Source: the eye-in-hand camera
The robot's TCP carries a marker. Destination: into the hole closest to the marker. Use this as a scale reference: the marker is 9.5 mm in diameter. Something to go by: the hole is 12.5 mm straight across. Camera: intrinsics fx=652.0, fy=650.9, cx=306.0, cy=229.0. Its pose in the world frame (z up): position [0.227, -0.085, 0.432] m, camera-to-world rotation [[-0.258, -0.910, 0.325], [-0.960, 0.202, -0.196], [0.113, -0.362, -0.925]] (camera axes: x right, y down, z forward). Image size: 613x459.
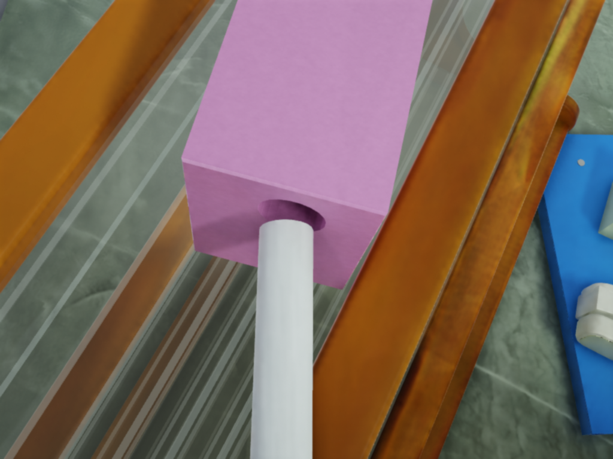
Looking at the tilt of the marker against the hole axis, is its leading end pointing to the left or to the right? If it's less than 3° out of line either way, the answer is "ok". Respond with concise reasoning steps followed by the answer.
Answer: Leading end at (286, 230)
30 mm back along its center line: (282, 403)
If it were straight, that would be at (240, 398)
The difference has a component of 41.8 px to the right
At about 6.27 px/mm, that's 41.8 / 6.27 = 6.7 mm
Its tail end leans asin(6.7 / 30) = 13° that way, so its leading end points to the left
=> Left
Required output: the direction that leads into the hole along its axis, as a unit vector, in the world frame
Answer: [0.88, -0.48, 0.00]
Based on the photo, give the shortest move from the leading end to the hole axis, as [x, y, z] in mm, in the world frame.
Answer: [-0.1, -0.2, 0.1]
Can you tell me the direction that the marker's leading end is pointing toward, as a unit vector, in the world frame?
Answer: [0.96, -0.27, -0.03]
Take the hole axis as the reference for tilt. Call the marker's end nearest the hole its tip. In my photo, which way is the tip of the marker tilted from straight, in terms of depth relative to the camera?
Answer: Away from the camera
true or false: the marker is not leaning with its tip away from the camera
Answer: false
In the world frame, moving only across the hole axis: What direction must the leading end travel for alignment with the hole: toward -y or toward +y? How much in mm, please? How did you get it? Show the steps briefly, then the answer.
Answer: Move to the right ≈ 0.3 mm, along [-0.48, -0.88, -0.01]
Move away from the viewer ≈ -0.1 mm, along [0.01, 0.01, -1.00]
y: 0.3 × -0.88 + -0.1 × 0.01 = -0.3 mm
=> -y, 0.3 mm
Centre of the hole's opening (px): (291, 216)
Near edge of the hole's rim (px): (295, 202)
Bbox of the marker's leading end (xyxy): [259, 219, 313, 240]
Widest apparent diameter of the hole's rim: 70 px
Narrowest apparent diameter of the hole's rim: 27 px
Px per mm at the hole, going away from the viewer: 2.2
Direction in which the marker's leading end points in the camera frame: [0.01, -0.92, 0.39]
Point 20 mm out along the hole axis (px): (262, 322)
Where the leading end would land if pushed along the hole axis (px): (290, 216)
